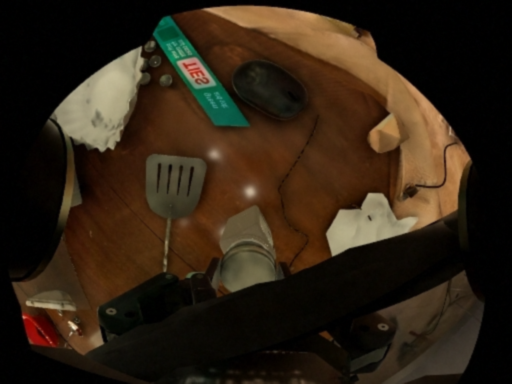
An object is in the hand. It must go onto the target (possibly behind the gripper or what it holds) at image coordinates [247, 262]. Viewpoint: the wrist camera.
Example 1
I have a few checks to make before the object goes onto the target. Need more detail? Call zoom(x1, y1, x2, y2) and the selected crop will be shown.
zoom(200, 220, 300, 320)
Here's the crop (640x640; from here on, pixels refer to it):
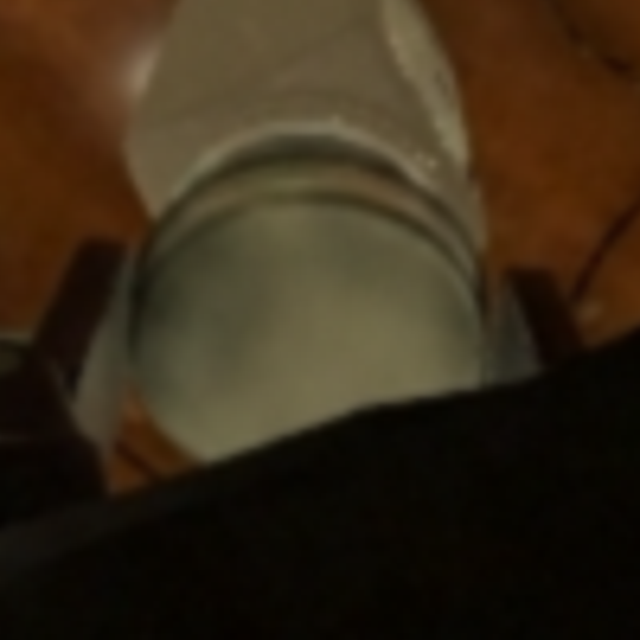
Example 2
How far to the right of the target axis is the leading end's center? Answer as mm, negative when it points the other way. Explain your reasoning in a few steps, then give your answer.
Leading end at (309, 309), target at (304, 270)
Gap along the axis ≈ 10.3 mm
Pushed straight on, it lands at (309, 272)
Its miss has a component of 5.0 px right
Scale that way ≈ 7.67 px/mm
Offset = 5.0 / 7.67 = 0.7 mm
=> 0.7
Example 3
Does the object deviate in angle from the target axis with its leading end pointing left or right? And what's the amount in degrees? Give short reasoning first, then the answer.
Leading end at (309, 309)
10 mm back along its center line: (306, 351)
If it were straight, that would be at (308, 348)
The difference has a component of 1.2 px left
At about 8.51 px/mm, that's 1.2 / 8.51 = 0.1 mm
Its tail end leans asin(0.1 / 10) = 1° that way, so its leading end points right
=> right, 1°
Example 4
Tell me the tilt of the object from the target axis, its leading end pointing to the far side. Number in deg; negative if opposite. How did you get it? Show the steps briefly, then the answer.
Leading end at (309, 309)
10 mm back along its center line: (306, 351)
If it were straight, that would be at (308, 348)
The difference has a component of 3.1 px to the far side
At about 7.22 px/mm, that's 3.1 / 7.22 = 0.4 mm
Its tail end leans asin(0.4 / 10) = 2° that way, so its leading end points to the near side
=> -2
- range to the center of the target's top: 19.2 cm
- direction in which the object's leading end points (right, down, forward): [-0.01, -0.20, 0.98]
